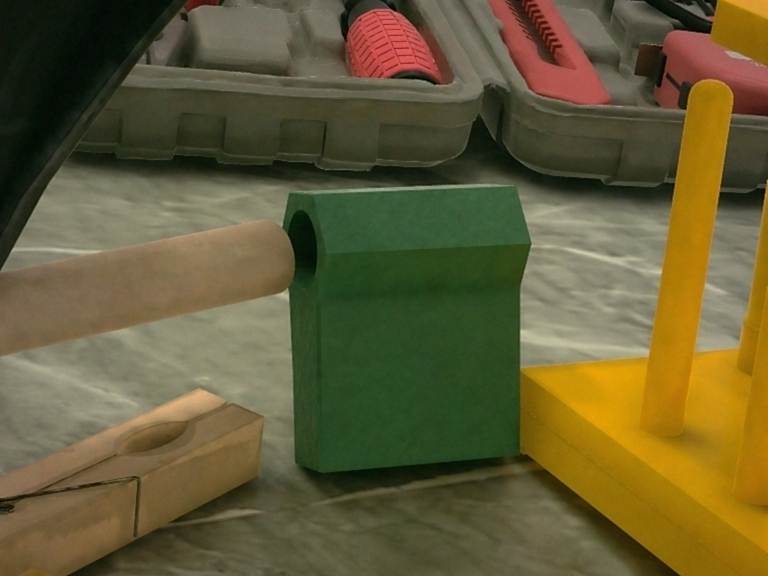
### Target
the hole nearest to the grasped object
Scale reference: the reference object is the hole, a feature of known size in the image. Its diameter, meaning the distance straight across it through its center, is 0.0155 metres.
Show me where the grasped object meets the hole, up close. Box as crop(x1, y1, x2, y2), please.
crop(0, 30, 410, 440)
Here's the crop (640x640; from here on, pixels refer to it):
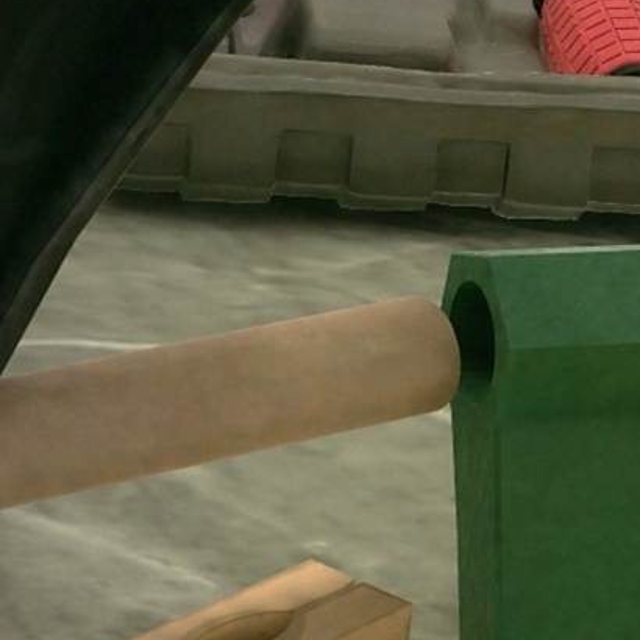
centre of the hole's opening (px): (471, 342)
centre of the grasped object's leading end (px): (422, 353)
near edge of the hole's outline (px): (495, 341)
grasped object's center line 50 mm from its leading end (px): (86, 425)
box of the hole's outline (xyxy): [448, 280, 495, 405]
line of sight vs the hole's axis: 68.2°
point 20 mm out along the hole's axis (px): (318, 350)
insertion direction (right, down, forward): [0.91, -0.05, 0.40]
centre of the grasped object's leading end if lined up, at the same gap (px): (430, 344)
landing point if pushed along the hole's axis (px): (463, 351)

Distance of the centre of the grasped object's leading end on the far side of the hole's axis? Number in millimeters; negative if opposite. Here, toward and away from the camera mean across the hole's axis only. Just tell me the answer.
+3

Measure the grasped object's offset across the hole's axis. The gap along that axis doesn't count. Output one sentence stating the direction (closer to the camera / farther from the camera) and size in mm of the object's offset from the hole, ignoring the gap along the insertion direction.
The object is 3 mm farther from the camera.

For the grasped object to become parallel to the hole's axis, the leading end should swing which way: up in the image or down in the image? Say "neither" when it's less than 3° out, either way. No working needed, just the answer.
down

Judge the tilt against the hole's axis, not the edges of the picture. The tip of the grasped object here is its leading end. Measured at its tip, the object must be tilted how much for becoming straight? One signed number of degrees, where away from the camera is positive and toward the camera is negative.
-17.0°

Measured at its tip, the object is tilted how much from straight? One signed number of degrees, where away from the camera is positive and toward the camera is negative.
+17.0°

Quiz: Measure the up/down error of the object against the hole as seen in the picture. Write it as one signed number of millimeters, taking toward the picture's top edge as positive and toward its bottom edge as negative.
-1 mm
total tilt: 18.4°
